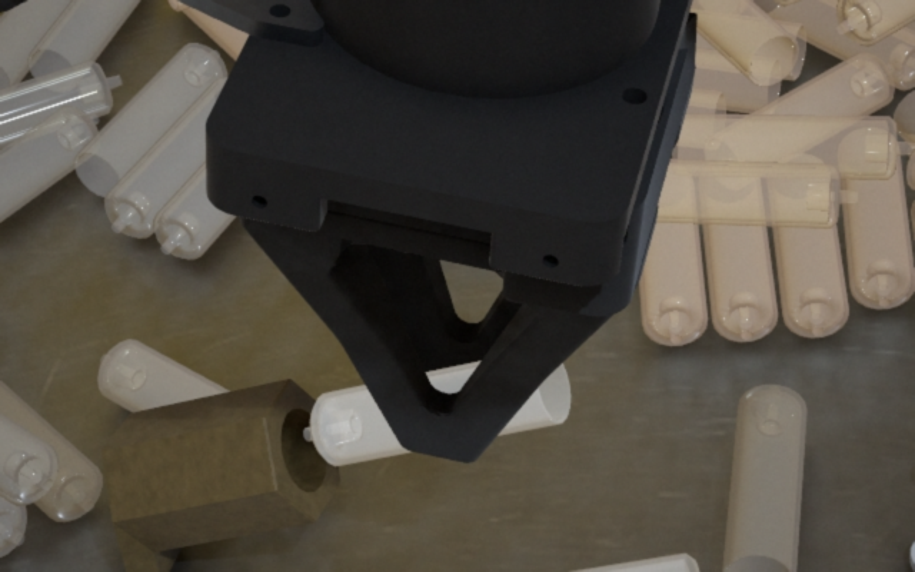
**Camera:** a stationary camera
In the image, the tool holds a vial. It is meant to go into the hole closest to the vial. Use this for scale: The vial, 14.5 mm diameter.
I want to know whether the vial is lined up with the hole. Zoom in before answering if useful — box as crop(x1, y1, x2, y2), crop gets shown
crop(220, 350, 430, 560)
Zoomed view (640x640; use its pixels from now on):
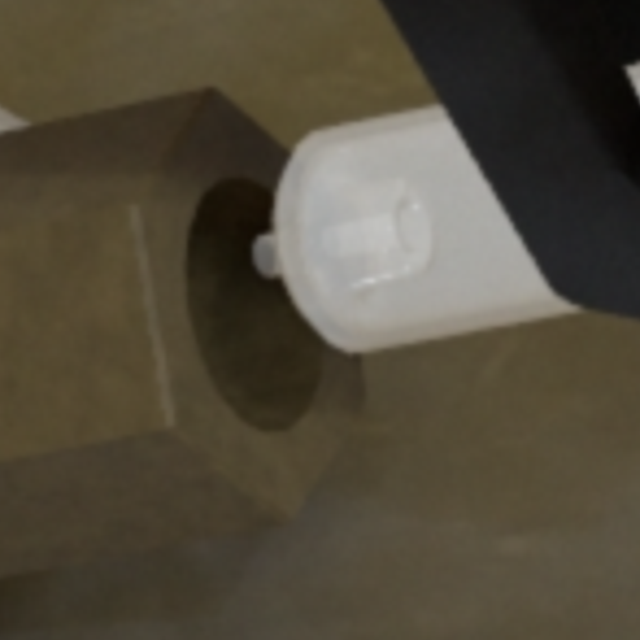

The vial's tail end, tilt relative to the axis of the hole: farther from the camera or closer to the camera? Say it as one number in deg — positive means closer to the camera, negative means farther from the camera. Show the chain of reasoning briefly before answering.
Leading end at [264, 256]
10 mm back along its center line: [398, 229]
If it were straight, that would be at [398, 229]
The difference has a component of 0.5 px closer to the camera
At about 7.81 px/mm, that's 0.5 / 7.81 = 0.1 mm
Its tail end leans asin(0.1 / 10) = 1° that way, so its leading end points farther from the camera
=> 1

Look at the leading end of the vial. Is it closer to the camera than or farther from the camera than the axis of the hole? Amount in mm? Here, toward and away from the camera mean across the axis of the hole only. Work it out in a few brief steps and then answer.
Leading end at [264, 256], hole at [255, 304]
Gap along the axis ≈ 4.9 mm
Pushed straight in, it lands at [199, 269]
Its miss has a component of 48.7 px closer to the camera
Scale that way ≈ 7.98 px/mm
Offset = 48.7 / 7.98 = 6.1 mm
=> closer, 6.1 mm
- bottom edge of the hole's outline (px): [281, 432]
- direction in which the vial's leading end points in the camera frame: [-0.87, 0.19, 0.45]
